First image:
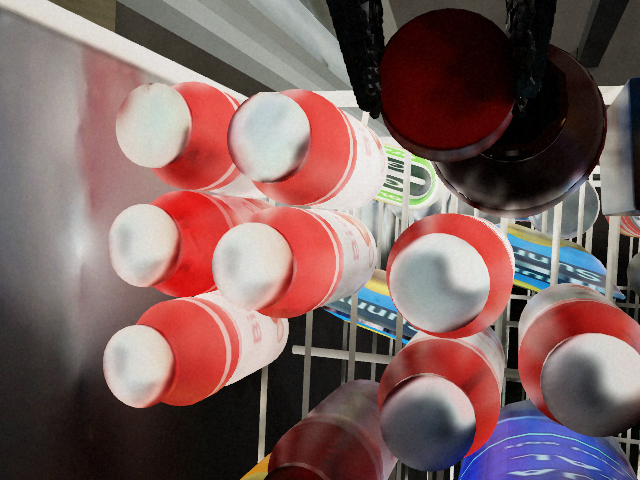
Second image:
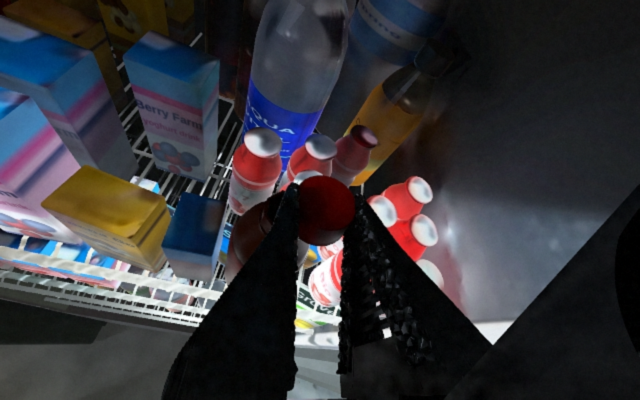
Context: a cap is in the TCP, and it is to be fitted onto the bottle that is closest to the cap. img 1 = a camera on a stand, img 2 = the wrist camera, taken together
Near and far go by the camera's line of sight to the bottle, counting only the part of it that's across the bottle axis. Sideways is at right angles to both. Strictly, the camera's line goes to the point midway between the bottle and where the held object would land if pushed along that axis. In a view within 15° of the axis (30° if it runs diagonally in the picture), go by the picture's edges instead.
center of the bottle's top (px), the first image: [511, 100]
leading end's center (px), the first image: [446, 94]
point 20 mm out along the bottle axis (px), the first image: [510, 80]
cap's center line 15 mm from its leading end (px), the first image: [445, 80]
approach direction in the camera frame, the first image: [0.30, -0.02, 0.95]
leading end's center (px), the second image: [317, 216]
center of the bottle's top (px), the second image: [288, 211]
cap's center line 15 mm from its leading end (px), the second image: [326, 201]
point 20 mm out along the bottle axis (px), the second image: [300, 191]
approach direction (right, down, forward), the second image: [-0.36, 0.47, 0.81]
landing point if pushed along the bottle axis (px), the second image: [314, 220]
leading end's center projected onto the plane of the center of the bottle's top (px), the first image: [449, 97]
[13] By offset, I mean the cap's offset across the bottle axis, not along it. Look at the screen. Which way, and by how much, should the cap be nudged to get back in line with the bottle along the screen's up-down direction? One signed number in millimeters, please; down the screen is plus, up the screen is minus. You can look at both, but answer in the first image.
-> +1.5 mm
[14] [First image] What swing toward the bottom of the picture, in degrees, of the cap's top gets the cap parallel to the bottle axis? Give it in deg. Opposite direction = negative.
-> -1
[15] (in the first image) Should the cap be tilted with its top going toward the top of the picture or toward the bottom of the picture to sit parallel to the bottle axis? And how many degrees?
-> up, 1°
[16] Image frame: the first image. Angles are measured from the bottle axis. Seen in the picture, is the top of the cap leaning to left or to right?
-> right
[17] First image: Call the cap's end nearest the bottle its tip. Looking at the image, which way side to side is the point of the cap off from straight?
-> Left
